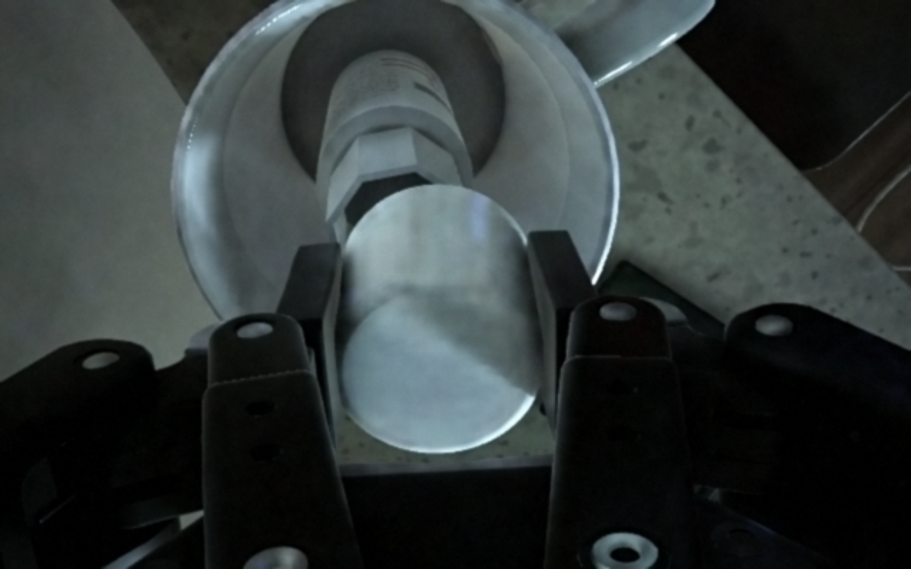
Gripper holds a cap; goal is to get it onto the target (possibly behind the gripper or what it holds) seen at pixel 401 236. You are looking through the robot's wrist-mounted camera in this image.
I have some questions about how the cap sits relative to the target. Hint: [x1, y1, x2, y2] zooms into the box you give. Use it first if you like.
[270, 50, 620, 400]
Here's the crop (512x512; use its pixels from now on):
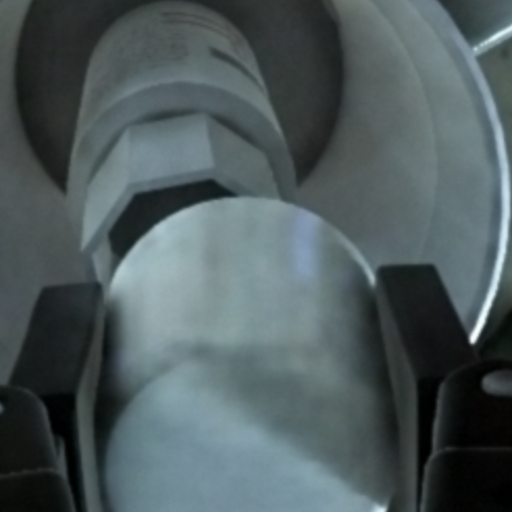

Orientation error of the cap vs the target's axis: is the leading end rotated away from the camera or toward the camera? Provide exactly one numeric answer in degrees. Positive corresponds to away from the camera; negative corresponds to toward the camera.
-6

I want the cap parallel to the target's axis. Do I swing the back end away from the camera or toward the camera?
Toward

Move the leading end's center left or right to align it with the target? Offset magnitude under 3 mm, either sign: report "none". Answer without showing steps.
Left

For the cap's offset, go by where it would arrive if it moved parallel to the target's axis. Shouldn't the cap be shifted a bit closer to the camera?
Yes

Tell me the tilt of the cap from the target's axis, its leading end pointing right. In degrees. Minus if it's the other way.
4
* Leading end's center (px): [243, 318]
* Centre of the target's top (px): [191, 273]
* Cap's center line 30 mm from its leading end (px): [246, 448]
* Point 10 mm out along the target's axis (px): [194, 299]
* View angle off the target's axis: 19°
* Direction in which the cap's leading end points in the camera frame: [-0.03, -0.48, 0.88]
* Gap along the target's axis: 10.7 mm
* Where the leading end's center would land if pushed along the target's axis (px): [237, 290]
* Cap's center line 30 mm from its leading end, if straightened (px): [263, 418]
